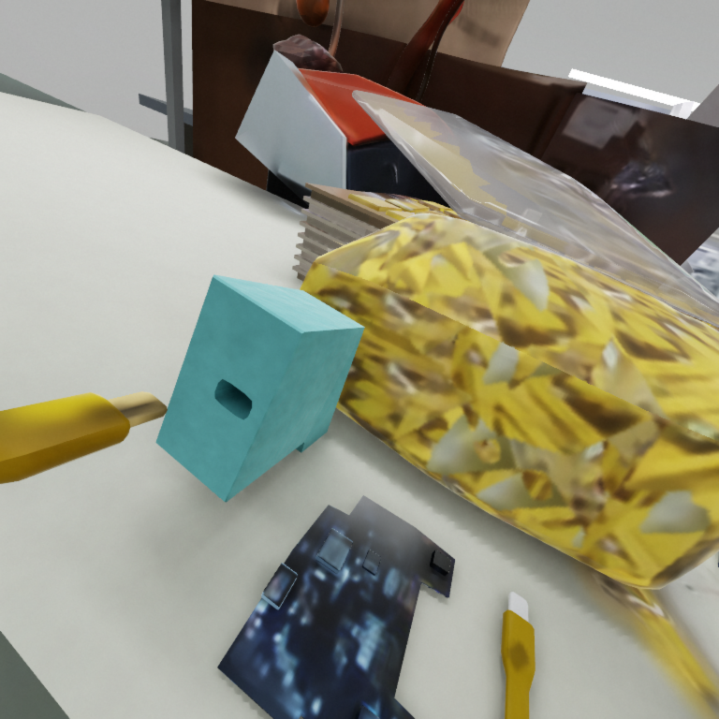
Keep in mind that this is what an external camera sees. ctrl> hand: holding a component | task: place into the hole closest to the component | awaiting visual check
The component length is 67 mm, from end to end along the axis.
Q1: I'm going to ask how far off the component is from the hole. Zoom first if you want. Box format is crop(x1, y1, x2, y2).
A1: crop(0, 210, 410, 620)
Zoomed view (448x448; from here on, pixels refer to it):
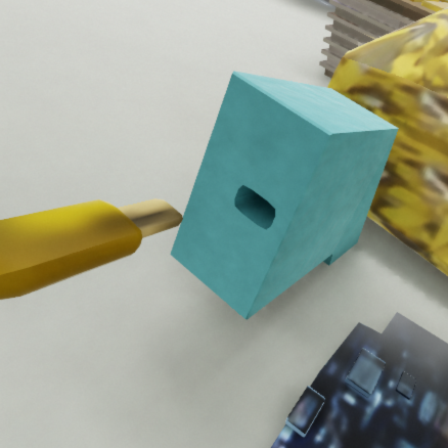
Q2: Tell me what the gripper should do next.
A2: Move the component 4 mm down in the image and 6 mm farther from the camera. Then guide it straight in.
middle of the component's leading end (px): (171, 210)
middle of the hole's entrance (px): (254, 207)
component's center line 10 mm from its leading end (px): (96, 232)
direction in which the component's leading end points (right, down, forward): [0.35, -0.15, 0.93]
